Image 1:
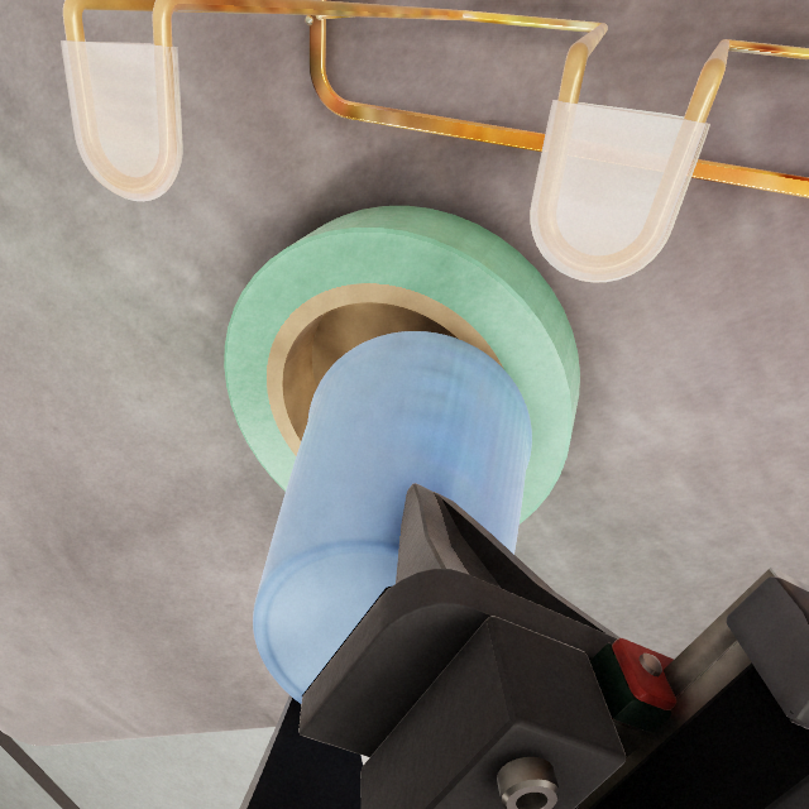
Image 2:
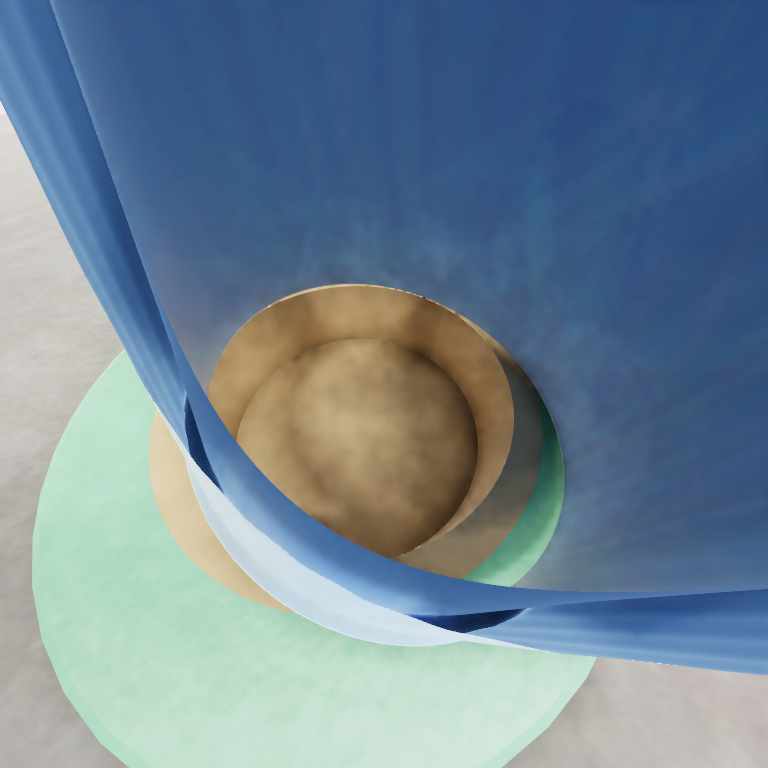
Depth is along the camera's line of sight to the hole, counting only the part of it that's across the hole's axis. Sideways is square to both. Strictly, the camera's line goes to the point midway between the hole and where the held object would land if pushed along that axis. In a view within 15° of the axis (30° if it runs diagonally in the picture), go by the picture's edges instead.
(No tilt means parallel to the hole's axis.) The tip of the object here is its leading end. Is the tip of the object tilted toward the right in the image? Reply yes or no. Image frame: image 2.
no
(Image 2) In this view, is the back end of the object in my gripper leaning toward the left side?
No
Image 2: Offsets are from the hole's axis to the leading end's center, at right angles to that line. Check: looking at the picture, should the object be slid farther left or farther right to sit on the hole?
Farther left
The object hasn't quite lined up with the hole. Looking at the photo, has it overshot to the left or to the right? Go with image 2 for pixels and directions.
It has overshot to the right.
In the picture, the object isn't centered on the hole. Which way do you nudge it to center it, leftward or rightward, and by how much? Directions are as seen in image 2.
Leftward, 13.2 mm
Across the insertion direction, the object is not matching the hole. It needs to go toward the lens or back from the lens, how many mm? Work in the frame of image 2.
Back from the lens, 10.6 mm.
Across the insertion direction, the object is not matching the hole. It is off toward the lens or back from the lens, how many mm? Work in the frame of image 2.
Toward the lens, 10.6 mm.
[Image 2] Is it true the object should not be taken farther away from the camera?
No
